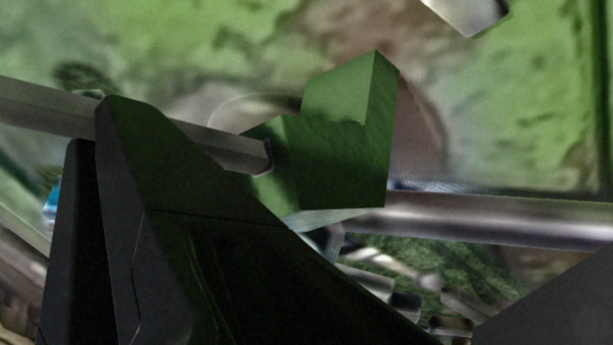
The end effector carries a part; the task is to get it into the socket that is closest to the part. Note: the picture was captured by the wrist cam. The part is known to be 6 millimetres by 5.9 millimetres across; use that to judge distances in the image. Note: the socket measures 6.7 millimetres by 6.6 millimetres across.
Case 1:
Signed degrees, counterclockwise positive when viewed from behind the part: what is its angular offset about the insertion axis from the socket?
+14

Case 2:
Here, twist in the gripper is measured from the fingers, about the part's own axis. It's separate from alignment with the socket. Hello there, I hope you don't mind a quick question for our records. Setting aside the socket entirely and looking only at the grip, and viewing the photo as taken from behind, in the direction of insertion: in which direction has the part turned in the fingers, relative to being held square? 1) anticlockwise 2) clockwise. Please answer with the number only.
2

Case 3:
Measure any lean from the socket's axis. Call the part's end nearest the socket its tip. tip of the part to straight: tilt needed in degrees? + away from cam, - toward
+5°

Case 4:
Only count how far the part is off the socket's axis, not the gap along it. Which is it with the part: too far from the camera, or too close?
Too close to the camera, 1.8 mm.

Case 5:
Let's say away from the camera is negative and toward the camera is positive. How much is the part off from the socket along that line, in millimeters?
+1.8 mm

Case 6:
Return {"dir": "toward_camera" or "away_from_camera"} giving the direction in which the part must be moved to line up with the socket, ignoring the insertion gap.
{"dir": "away_from_camera"}

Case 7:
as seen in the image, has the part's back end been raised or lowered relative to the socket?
it's been raised.
